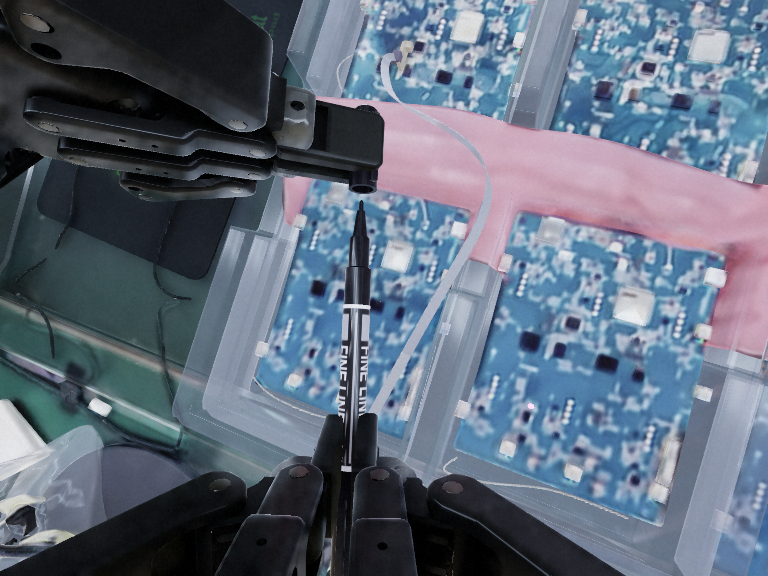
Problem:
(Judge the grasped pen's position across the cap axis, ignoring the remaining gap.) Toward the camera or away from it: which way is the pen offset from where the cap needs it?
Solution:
Toward

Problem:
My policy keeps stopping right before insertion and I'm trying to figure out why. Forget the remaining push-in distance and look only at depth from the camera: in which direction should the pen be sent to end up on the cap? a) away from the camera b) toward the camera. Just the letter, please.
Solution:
a

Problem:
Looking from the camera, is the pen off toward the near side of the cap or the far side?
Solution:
Near side
